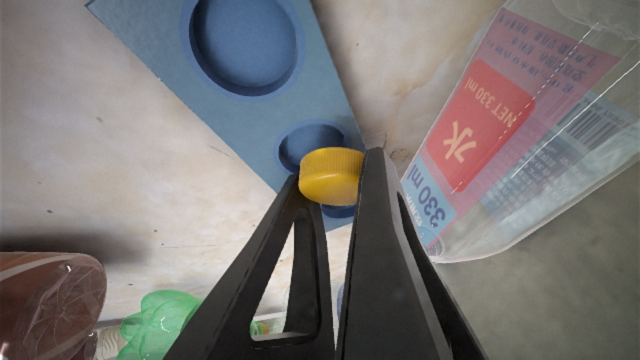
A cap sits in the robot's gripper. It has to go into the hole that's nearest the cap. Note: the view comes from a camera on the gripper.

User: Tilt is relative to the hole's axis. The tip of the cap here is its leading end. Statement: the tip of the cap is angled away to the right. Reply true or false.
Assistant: true
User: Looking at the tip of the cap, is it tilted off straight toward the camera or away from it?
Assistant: Toward
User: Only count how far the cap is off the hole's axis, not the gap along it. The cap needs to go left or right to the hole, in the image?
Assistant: Left
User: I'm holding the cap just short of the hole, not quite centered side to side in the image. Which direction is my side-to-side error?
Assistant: Rightward.
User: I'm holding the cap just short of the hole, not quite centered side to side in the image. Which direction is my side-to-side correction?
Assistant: Leftward.
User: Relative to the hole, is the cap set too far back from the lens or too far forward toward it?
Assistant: Too far forward toward the lens, 3.2 mm.
